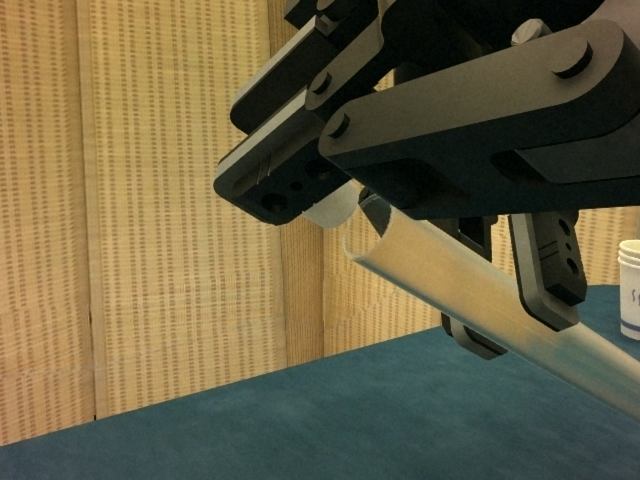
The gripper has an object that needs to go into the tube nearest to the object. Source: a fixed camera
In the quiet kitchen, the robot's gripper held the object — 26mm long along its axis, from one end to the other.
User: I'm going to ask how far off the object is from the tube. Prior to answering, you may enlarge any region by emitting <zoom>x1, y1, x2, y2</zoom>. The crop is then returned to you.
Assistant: <zoom>300, 170, 430, 300</zoom>
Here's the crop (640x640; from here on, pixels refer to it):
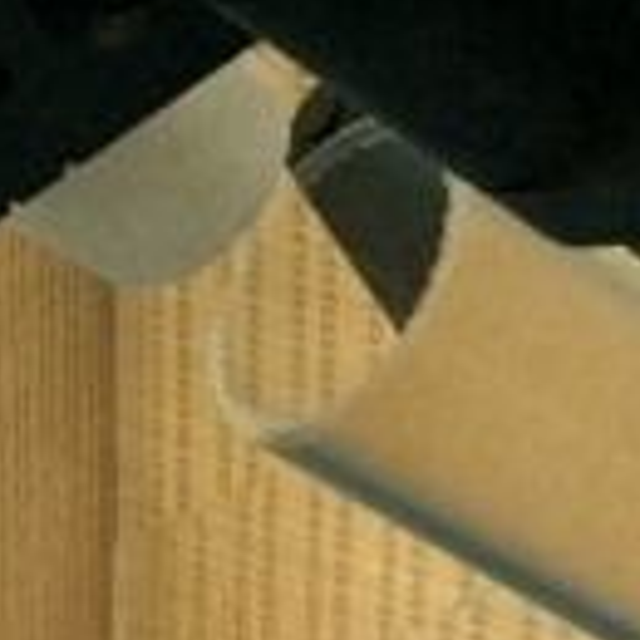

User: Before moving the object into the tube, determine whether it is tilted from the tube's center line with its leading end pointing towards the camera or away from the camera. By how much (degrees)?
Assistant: Away, 4°

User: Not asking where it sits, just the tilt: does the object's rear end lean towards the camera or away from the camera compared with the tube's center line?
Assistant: Towards

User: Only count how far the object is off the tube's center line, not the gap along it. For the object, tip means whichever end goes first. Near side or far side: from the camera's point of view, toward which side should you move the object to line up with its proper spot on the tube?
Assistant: Near side

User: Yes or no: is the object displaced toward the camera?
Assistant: No

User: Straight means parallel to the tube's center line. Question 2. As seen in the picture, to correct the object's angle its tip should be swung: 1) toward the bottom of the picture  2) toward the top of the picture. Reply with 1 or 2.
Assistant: 2

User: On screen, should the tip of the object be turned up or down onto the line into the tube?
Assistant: up

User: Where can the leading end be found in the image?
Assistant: (198, 185)

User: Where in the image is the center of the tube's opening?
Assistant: (325, 273)

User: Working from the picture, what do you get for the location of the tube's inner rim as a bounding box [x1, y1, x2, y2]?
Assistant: [216, 128, 442, 419]

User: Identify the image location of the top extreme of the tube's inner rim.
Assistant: (413, 133)

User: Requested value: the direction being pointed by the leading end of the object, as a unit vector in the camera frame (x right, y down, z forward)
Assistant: [0.68, 0.50, 0.54]

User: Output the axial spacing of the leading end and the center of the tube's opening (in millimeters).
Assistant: 5.2 mm

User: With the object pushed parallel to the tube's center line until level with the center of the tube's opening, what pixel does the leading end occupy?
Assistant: (263, 225)
